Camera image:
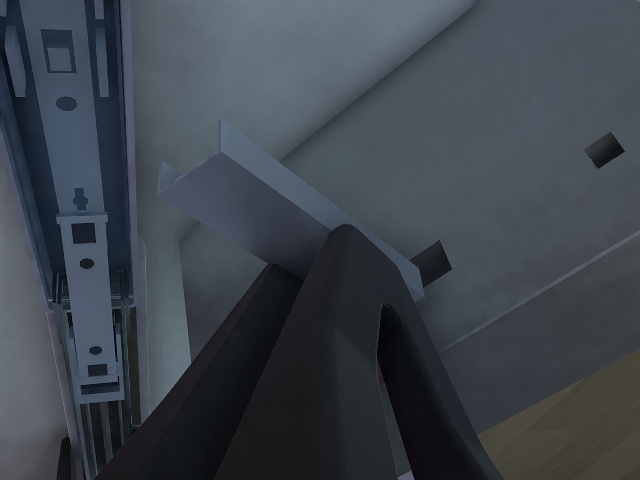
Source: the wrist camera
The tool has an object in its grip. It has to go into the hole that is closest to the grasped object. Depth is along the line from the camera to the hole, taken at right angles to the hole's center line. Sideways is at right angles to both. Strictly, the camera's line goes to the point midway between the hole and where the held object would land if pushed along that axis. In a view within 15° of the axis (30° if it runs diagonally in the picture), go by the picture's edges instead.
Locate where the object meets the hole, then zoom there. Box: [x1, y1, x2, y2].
[250, 150, 530, 430]
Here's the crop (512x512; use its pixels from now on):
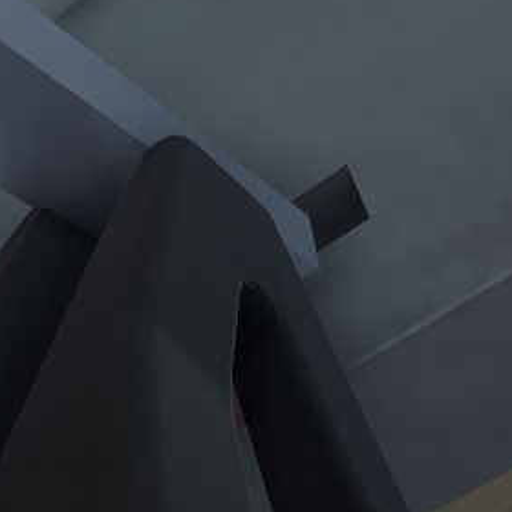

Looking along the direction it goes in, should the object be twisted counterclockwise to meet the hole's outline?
Yes.

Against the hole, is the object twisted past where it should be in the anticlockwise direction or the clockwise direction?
clockwise

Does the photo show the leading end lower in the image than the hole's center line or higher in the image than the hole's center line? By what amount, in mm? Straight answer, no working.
Lower, 6 mm

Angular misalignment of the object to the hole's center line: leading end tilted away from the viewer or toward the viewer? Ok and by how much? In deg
Toward, 1°
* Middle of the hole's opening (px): [304, 226]
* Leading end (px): [261, 268]
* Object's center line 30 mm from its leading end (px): [67, 135]
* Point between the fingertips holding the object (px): [150, 208]
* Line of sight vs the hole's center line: 41°
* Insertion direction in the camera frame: [0.63, 0.42, 0.66]
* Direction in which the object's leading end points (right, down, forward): [0.63, 0.44, 0.64]
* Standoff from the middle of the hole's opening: 4 mm
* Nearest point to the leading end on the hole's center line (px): [281, 210]
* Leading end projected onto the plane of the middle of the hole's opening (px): [284, 283]
